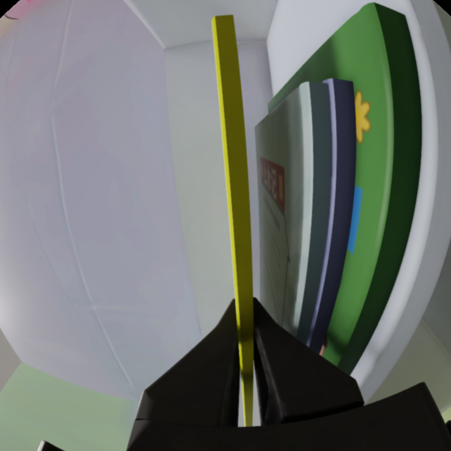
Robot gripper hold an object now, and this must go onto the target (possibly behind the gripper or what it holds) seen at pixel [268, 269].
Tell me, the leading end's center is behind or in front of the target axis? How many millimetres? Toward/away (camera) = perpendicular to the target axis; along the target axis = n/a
Hard to tell from this view: somewhere between 1.0 mm in front and 23.0 mm behind. I'd look again from closer, or from another side.
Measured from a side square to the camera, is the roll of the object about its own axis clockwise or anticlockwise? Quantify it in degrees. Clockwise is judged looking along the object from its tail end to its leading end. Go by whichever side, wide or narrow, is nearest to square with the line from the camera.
27.5° clockwise
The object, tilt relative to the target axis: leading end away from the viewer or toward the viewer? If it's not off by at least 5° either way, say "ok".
ok
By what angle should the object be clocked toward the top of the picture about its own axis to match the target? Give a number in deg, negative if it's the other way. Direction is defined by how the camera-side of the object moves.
-1.3
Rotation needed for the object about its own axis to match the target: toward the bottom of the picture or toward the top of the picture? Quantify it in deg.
1.3° down
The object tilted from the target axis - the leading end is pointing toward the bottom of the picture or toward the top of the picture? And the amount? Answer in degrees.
0.4° up
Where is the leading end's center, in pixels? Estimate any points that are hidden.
[245, 256]
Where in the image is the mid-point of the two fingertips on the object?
[244, 306]
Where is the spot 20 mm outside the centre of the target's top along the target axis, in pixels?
[238, 271]
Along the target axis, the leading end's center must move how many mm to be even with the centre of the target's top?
15.3 mm
